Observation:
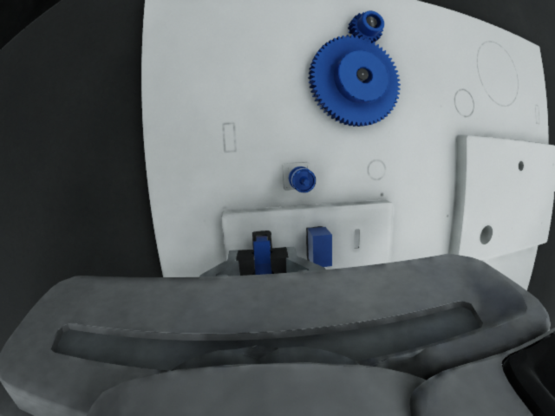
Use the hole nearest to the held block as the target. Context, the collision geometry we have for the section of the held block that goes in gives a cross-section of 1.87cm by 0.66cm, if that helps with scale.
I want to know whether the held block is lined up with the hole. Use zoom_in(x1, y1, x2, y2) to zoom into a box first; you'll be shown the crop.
zoom_in(220, 210, 320, 310)
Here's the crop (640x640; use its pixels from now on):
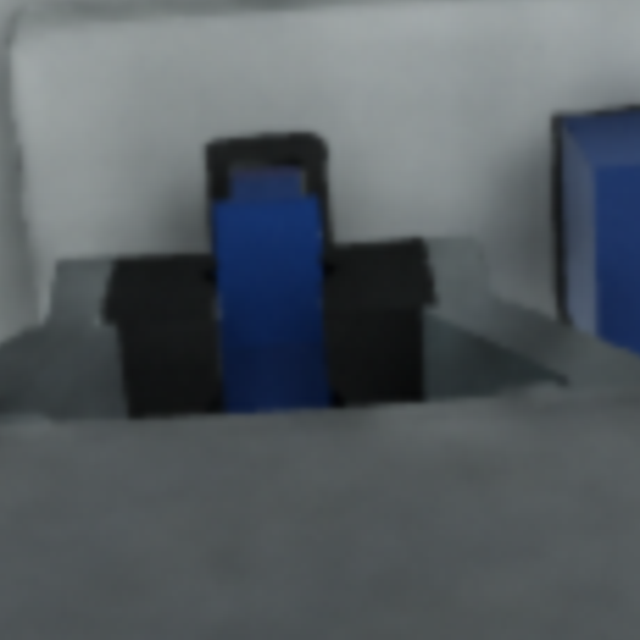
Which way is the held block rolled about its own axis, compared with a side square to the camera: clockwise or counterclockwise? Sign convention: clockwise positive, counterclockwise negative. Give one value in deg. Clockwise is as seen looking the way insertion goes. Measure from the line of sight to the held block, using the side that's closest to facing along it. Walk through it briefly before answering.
Across its leading end, its midline runs from (238, 254) to (305, 250)
Square to the camera, that would run from (238, 253) to (305, 251)
So it's rolled about 2° counterclockwise
So: -2
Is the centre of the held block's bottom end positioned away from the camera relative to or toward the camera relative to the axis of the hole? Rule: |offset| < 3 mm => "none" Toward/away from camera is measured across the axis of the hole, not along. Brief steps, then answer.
Leading end at (272, 252), hole at (272, 248)
Gap along the axis ≈ 5.5 mm
Pushed straight in, it lands at (270, 233)
Its miss has a component of 14.9 px toward the camera
Scale that way ≈ 9.09 px/mm
Offset = 14.9 / 9.09 = 1.6 mm
So: none
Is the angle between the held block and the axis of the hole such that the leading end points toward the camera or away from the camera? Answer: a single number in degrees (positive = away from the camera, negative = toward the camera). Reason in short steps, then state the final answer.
If it were straight, the held block would be seen about 21° from end-on
It's seen about 27° from end-on
Its tail end leans 27 - 21 = 6° away from the camera, so its leading end points toward the camera
So: -6
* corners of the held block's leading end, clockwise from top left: (231, 170), (299, 165), (311, 330), (246, 335)
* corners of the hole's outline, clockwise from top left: (228, 161), (303, 156), (314, 332), (242, 337)
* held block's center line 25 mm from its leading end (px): (276, 383)
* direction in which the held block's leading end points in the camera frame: [-0.06, -0.32, 0.94]
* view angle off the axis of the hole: 21°
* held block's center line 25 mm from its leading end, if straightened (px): (279, 354)
